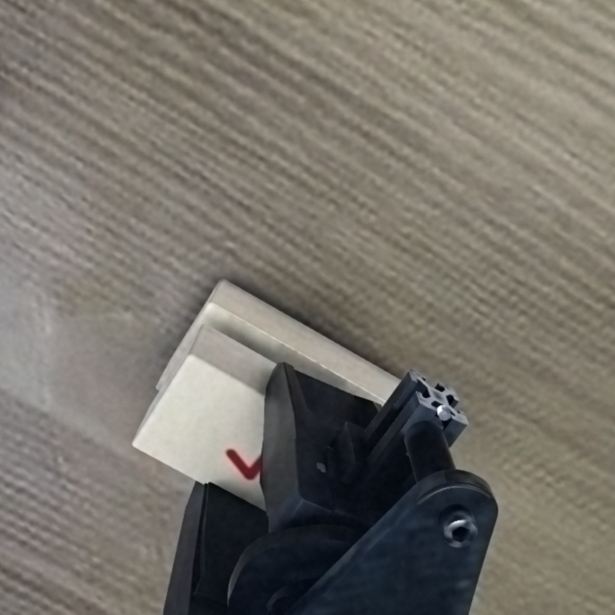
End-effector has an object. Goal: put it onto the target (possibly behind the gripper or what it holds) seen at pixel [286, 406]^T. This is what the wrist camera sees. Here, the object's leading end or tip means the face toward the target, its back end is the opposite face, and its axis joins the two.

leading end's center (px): (281, 425)
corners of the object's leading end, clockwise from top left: (202, 320), (418, 442), (354, 522), (148, 408)
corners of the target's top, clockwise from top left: (208, 298), (424, 422), (359, 506), (153, 389)
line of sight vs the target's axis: 34°
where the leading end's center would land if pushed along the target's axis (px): (283, 415)
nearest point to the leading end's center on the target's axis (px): (284, 415)
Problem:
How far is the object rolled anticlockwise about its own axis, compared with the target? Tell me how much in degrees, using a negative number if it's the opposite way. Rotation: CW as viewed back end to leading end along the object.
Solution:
0
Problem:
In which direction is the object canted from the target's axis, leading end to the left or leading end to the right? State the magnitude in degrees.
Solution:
left, 1°
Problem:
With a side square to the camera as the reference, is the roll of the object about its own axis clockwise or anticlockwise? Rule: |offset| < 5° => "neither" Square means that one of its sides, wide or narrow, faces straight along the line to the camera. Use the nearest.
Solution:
clockwise
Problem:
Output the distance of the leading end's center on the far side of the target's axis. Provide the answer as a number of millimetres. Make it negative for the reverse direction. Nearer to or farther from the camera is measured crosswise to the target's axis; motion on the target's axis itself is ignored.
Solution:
2.9
